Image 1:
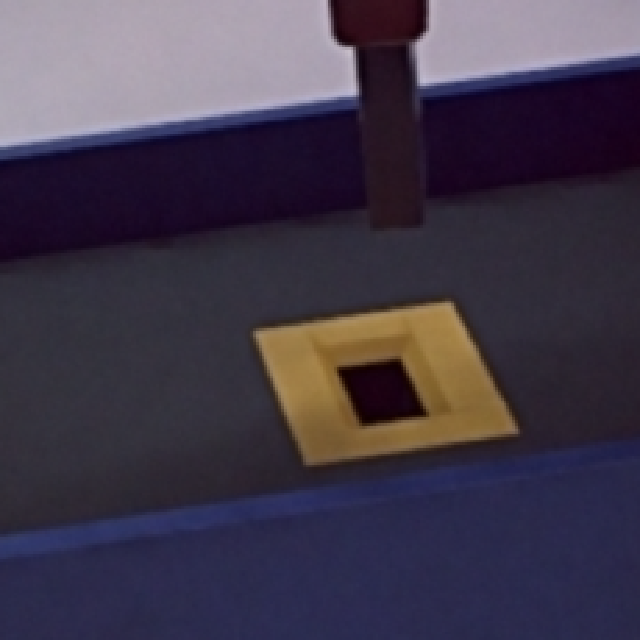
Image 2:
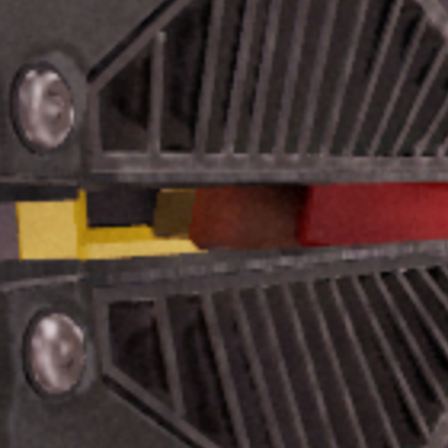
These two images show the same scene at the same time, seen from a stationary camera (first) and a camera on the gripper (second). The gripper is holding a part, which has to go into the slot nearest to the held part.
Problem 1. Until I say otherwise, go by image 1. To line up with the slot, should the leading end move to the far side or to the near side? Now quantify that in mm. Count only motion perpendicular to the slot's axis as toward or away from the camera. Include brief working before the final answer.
Image 1: leading end at (398, 202), slot at (381, 379)
Image 2: leading end at (216, 222), slot at (159, 196)
Let g be the gap along the axis, d the offset away from image 1's camera, and s the offset to the right in image 1
s ≈ 2.4 mm
In image 1 it looks 14.3 mm out along the axis: 0.89 g + 0.45 d = 14.3
In image 2 it looks 4.8 mm out along the axis: 0.29 g + 0.95 d - 0.11 s = 4.8
Solving: g = 15.8 mm, d = 0.5 mm
Answer: Near side, 0.5 mm

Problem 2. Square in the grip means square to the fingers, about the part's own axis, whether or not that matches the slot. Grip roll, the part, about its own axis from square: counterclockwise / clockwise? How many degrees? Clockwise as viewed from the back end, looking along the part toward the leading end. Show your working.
Across its leading end, its midline runs from (371, 204) to (425, 200)
Square in the fingers, that would run from (372, 206) to (424, 198)
So it's rolled about 12° clockwise
Answer: Clockwise, 12°

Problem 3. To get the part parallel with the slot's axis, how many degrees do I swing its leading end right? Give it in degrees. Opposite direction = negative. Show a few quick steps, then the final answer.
Leading end at (398, 202)
10 mm back along its center line: (389, 88)
If it were straight, that would be at (391, 88)
The difference has a component of 2.3 px left
At about 12.43 px/mm, that's 2.3 / 12.43 = 0.2 mm
Its back end leans asin(0.2 / 10) = 1° that way, so its leading end points right
Answer: -1

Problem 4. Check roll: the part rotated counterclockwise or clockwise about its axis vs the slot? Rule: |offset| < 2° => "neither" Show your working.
Across its leading end, its midline runs from (371, 204) to (425, 200)
Matched to the slot, that would run from (372, 206) to (424, 198)
So it's rolled about 13° clockwise
Answer: Clockwise
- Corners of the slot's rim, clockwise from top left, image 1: (321, 349), (408, 335), (444, 411), (353, 425)
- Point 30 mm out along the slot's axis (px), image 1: (358, 44)
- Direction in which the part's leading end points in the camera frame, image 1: [0.11, 0.85, 0.51]
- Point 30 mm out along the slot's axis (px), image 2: (266, 197)
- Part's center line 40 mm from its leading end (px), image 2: (390, 218)
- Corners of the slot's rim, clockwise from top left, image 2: (76, 162), (232, 156), (238, 230), (82, 239)
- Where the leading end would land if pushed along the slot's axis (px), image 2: (162, 220)
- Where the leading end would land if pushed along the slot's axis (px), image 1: (409, 374)
